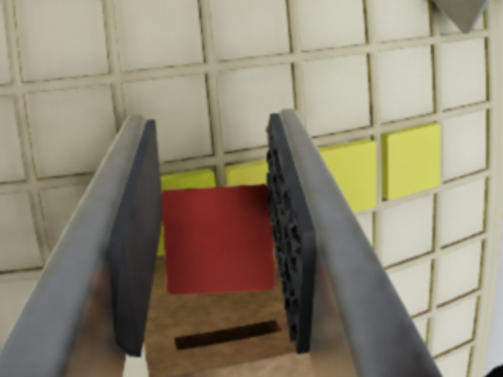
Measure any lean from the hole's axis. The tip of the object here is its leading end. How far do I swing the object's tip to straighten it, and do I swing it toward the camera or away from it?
18°, away from the camera

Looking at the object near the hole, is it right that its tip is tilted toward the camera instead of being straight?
Yes

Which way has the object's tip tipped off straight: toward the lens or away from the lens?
Toward the lens, by 18°.
